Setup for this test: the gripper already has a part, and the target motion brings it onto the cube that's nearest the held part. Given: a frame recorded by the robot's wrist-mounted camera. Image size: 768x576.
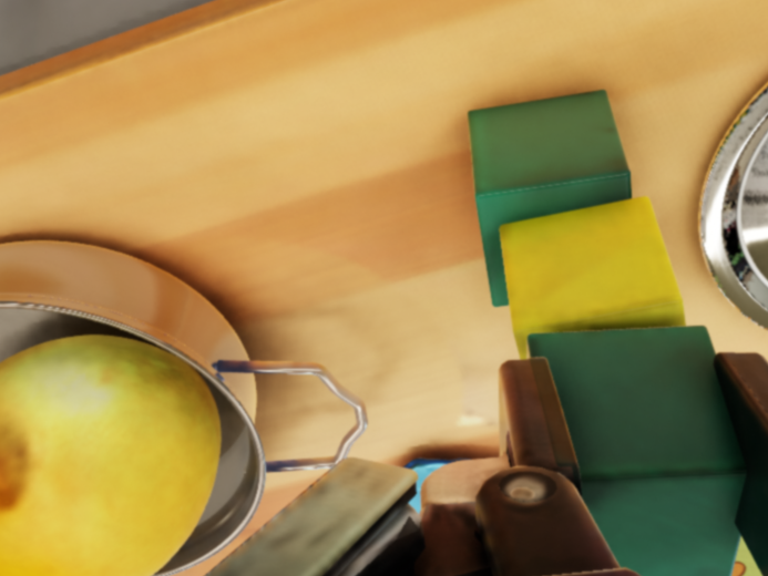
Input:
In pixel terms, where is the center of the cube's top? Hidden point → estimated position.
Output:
[609, 378]

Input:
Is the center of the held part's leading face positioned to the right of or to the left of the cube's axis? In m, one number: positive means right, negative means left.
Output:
-0.0002

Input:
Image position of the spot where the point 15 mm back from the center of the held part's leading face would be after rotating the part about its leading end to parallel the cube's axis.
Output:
[626, 459]

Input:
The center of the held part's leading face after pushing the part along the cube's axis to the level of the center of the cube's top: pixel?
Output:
[605, 368]

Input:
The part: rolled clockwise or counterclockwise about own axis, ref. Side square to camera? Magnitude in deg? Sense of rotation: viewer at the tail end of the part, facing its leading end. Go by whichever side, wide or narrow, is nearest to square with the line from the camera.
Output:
12.7 deg clockwise

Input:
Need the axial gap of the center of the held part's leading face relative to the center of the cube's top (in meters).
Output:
0.0047

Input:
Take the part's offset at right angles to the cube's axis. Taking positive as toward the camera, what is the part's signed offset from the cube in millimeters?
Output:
+2.7 mm

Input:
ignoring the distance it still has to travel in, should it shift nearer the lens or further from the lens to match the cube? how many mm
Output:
further from the lens, 2.7 mm

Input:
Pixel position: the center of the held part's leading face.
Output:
[610, 388]

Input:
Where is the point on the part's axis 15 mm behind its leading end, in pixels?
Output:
[627, 459]

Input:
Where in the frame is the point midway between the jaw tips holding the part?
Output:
[629, 405]

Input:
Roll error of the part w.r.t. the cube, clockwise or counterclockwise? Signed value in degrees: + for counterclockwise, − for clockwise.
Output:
-10.4

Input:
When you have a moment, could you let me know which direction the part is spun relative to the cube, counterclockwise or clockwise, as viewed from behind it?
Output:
Clockwise

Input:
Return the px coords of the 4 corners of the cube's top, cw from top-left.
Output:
[513, 329], [685, 299], [698, 423], [541, 447]

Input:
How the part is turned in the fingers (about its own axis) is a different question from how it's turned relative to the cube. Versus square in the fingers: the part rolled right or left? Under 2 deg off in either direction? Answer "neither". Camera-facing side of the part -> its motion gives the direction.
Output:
neither

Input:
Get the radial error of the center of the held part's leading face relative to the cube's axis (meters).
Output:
0.0027
